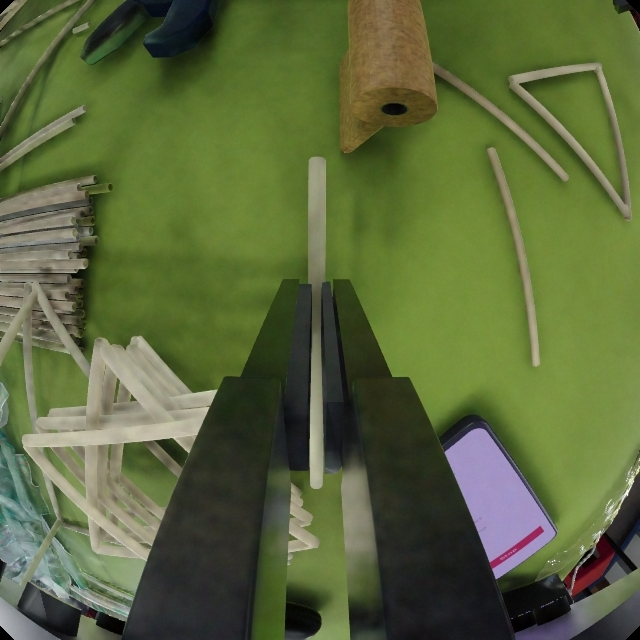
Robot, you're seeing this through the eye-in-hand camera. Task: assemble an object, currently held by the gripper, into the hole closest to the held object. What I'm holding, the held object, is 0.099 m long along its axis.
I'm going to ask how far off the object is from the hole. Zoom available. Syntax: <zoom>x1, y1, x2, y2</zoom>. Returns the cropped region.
<zoom>220, 40, 490, 310</zoom>
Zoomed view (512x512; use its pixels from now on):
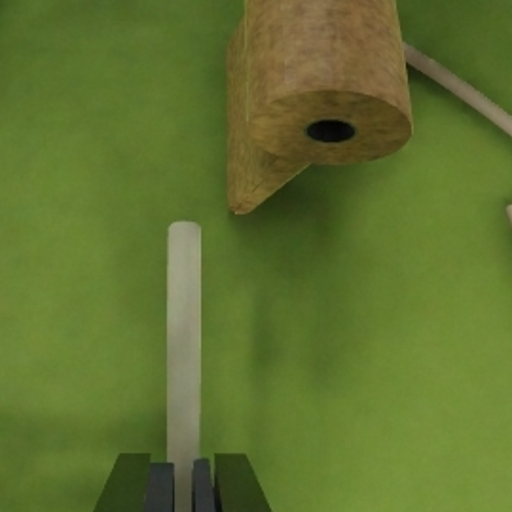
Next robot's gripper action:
Swing the object's rear end 5° nearer to the camera, pivoting on its leading end. Shift the object 19.9 mm to the right and 4.1 mm further from the camera. Then push it straight in.
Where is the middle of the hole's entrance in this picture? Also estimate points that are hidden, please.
[330, 131]
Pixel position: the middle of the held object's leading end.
[184, 224]
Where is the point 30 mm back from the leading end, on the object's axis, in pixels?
[183, 449]
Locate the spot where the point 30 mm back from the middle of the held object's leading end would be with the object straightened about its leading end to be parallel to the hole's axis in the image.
[181, 451]
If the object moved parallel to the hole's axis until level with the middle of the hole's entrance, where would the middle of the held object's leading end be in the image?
[186, 117]
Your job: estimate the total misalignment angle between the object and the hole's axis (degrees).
5°
